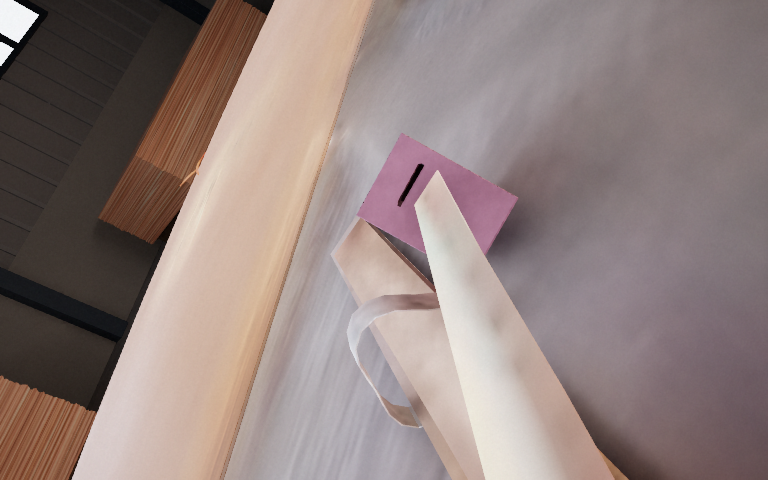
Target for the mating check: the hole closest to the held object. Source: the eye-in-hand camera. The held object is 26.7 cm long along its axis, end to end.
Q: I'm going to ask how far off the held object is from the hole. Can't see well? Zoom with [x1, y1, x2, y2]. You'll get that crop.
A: [360, 130, 480, 250]
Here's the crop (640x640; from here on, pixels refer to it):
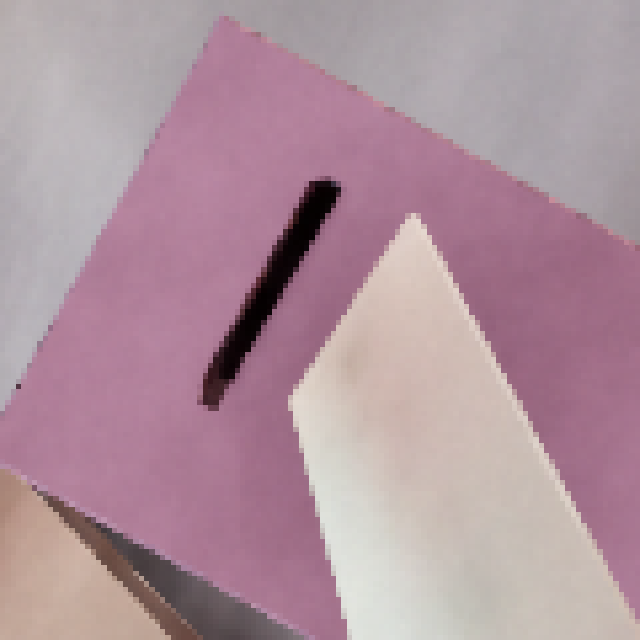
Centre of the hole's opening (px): (265, 292)
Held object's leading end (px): (353, 309)
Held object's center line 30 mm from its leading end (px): (438, 528)
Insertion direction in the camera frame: [0.06, -0.10, 0.99]
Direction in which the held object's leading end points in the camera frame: [-0.07, -0.40, 0.91]
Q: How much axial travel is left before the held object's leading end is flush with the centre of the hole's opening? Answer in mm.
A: Can't tell exactly from nearly end-on: probably 10 to 33 mm. A look from the side would settle it.
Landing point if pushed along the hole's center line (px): (352, 302)
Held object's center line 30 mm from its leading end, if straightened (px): (356, 326)
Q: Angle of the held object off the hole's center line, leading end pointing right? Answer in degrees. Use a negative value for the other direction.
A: -7
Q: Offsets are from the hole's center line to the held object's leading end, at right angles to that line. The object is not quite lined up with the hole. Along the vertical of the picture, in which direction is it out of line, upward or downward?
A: Downward
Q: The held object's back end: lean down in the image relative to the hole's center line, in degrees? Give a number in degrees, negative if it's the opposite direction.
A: 18
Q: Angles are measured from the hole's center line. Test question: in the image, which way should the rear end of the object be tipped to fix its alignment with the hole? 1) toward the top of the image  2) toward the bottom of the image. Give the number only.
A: 1
